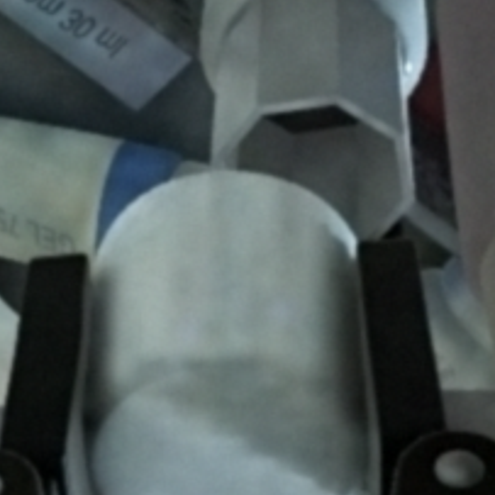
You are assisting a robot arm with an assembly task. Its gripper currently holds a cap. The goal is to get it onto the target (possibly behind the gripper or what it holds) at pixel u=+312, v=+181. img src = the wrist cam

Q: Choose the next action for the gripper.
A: Shift the cap 10.7 mm to the right and 3.4 mm away from the viewer. Then push it straight on.
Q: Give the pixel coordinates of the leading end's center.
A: (229, 273)
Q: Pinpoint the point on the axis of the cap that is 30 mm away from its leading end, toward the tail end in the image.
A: (224, 437)
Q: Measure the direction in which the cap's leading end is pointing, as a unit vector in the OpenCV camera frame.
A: [0.08, -0.60, 0.79]
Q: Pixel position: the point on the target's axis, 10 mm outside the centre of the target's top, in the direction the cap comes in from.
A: (312, 223)
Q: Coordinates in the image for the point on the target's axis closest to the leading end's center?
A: (312, 297)
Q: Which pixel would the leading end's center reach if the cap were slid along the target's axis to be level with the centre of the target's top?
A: (236, 159)
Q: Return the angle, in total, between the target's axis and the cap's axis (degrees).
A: 1°
